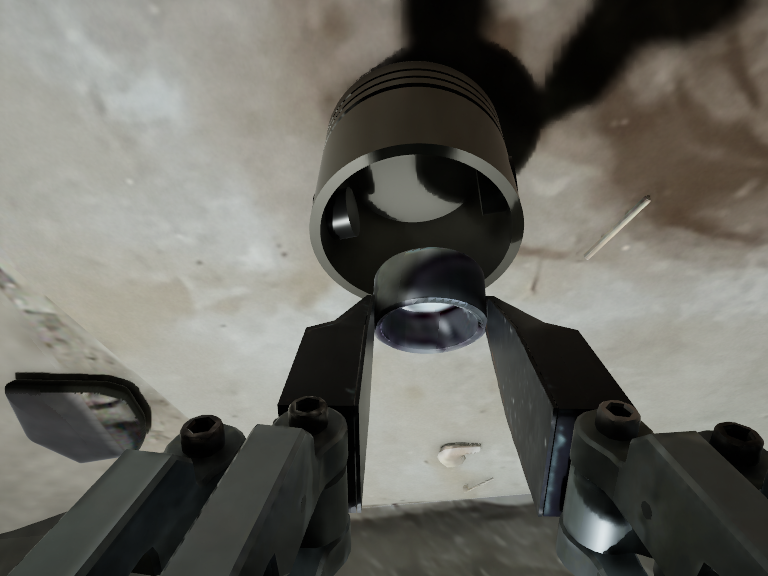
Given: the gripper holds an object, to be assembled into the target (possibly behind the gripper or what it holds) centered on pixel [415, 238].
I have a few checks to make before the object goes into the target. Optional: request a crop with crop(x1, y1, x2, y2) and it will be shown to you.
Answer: crop(250, 50, 630, 430)
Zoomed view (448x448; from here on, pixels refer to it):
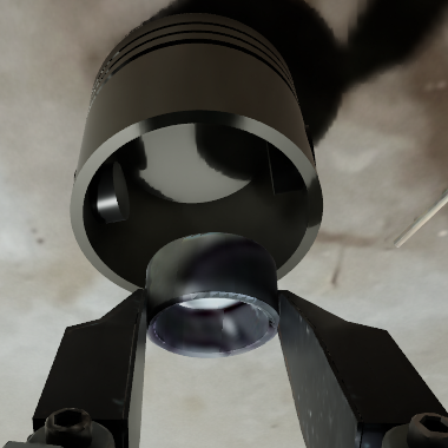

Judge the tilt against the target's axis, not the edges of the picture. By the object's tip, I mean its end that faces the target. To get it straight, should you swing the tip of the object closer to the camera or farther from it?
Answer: farther

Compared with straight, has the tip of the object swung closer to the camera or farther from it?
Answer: closer

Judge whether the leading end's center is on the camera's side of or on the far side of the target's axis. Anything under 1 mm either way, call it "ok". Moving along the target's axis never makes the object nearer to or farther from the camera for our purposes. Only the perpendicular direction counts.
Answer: far side

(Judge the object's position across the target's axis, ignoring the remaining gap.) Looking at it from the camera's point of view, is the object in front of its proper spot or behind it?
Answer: behind

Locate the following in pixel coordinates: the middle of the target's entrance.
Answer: (195, 222)

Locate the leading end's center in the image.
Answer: (210, 270)

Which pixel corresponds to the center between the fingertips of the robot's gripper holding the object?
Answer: (211, 301)

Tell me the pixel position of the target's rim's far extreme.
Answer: (199, 298)

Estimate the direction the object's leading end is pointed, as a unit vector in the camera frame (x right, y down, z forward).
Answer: [0.01, -0.84, 0.54]

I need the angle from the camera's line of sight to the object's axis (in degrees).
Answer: 56

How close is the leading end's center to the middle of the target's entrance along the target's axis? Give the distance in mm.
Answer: 14.1 mm

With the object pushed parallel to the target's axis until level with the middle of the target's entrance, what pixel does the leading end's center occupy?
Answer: (208, 229)

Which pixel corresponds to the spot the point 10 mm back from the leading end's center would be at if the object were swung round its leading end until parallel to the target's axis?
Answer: (212, 302)
